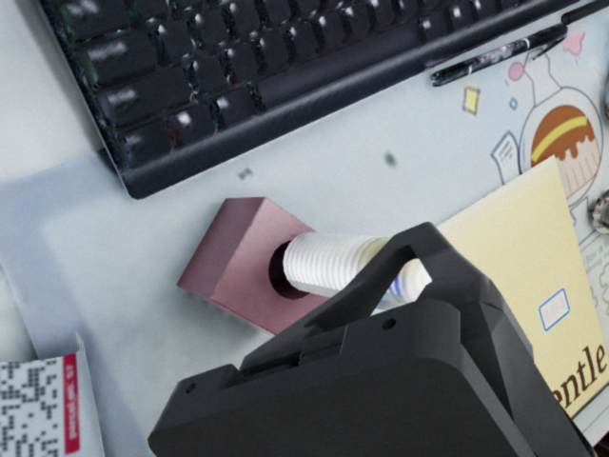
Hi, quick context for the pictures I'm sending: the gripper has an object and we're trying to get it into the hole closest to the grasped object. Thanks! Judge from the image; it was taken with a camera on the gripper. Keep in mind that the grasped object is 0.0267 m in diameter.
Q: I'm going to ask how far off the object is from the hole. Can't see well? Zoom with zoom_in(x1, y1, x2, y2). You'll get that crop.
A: zoom_in(220, 140, 460, 380)
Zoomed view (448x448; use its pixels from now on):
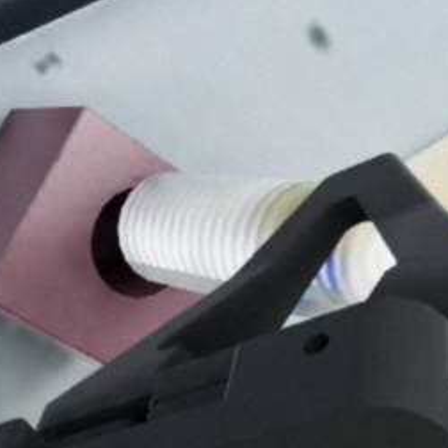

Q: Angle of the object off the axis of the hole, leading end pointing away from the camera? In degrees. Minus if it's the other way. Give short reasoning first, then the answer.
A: If it were straight, the object would be seen about 30° from end-on
It's seen about 31° from end-on
Its rear end leans 31 - 30 = 1° further from the camera, so its leading end points nearer to the camera
Answer: -1

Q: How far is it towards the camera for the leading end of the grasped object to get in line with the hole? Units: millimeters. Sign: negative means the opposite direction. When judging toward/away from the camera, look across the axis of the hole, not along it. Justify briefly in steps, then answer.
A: Leading end at (162, 227), hole at (141, 241)
Gap along the axis ≈ 5.7 mm
Pushed straight in, it lands at (150, 225)
Its miss has a component of 6.3 px further from the camera
Scale that way ≈ 3.48 px/mm
Offset = 6.3 / 3.48 = 1.8 mm
Answer: 1.8
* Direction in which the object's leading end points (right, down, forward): [-0.51, -0.02, 0.86]
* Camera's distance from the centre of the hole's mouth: 25.8 cm
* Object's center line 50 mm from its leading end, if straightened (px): (284, 247)
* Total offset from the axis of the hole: 4.9 mm
